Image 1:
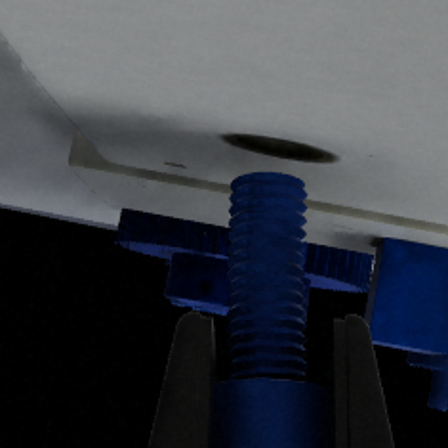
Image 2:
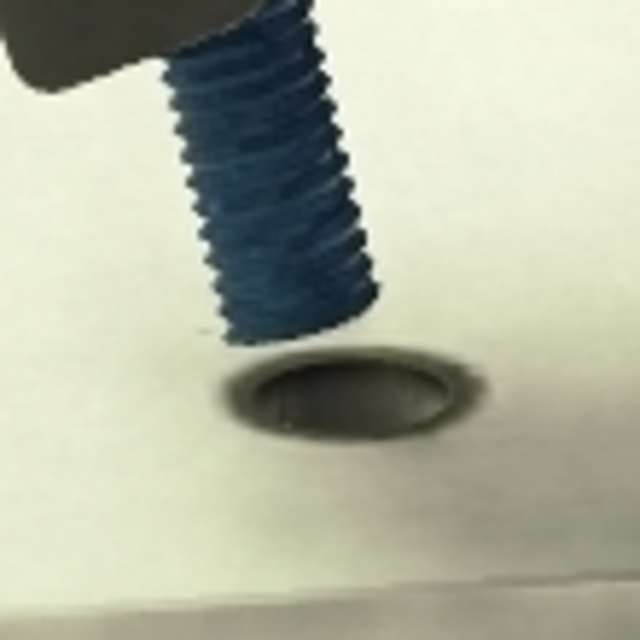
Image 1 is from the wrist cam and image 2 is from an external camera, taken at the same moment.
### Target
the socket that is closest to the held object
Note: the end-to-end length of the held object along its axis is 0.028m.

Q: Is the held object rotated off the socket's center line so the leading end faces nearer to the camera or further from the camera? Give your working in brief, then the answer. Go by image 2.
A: If it were straight, the held object would be seen about 68° from end-on
It's seen about 78° from end-on
Its tail end leans 78 - 68 = 10° further from the camera, so its leading end points nearer to the camera
=> Nearer
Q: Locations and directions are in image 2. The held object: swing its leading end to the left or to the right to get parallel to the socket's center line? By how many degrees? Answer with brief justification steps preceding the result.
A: Leading end at [303, 321]
10 mm back along its center line: [258, 121]
If it were straight, that would be at [301, 126]
The difference has a component of 43.4 px to the left
At about 20.82 px/mm, that's 43.4 / 20.82 = 2.1 mm
Its tail end leans asin(2.1 / 10) = 12° that way, so its leading end points to the right
=> Left, 12 degrees
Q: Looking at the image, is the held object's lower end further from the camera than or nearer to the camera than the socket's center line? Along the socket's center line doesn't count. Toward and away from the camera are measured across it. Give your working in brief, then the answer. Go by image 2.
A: Image 2: leading end at [303, 321], socket at [352, 394]
Image 1: leading end at [268, 183], socket at [279, 148]
Let g be the gap along the axis, d the offset away from image 2's camera, and s the offset to the right in image 2
s ≈ -2.3 mm
In image 2 it looks 3.5 mm out along the axis: 0.93 g + 0.38 d = 3.5
In image 1 it looks -0.5 mm across the axis (right is positive): 0.99 d - 0.11 s = -0.5
Solving: g = 4.1 mm, d = -0.8 mm
=> Nearer
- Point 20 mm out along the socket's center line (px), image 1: [244, 345]
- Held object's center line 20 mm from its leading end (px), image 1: [269, 388]
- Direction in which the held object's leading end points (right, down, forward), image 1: [0.00, -0.88, 0.47]
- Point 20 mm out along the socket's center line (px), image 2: [349, 3]
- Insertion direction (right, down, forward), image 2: [0.02, 0.93, 0.36]
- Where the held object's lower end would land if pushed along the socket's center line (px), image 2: [304, 400]
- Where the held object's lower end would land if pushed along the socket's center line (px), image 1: [275, 144]
